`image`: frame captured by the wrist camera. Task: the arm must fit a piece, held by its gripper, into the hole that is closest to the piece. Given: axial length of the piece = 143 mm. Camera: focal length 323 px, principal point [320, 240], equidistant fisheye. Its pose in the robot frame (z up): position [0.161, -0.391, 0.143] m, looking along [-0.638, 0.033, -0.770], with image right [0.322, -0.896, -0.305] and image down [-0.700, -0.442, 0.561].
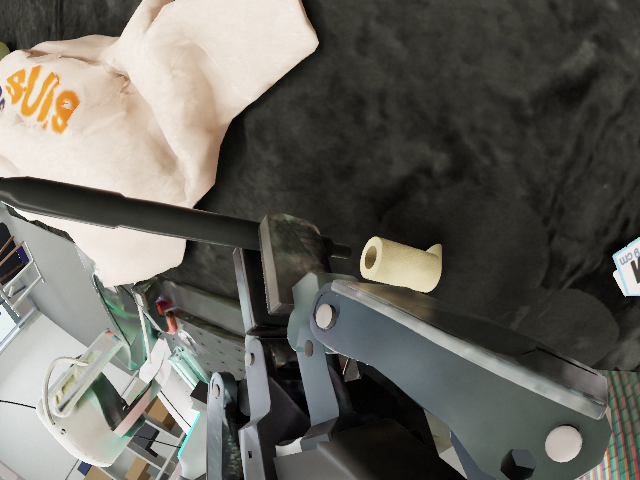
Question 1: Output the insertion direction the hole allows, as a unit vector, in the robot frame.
[-0.07, -0.93, -0.37]
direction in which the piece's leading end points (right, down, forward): [0.76, 0.15, 0.63]
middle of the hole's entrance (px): [370, 257]
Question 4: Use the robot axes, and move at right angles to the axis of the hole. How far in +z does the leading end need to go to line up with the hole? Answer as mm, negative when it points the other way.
-1
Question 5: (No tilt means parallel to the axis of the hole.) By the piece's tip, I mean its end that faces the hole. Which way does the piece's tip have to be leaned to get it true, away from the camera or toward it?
Toward
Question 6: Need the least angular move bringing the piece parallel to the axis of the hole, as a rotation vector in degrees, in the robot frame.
[-19, -3, 11]
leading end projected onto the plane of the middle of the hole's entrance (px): [370, 258]
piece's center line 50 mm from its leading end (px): [244, 234]
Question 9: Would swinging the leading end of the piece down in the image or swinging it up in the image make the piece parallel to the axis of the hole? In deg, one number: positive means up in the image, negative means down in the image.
-4
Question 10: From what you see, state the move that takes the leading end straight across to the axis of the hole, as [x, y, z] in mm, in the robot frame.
[0.0, 0.2, -0.5]
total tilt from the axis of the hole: 22°
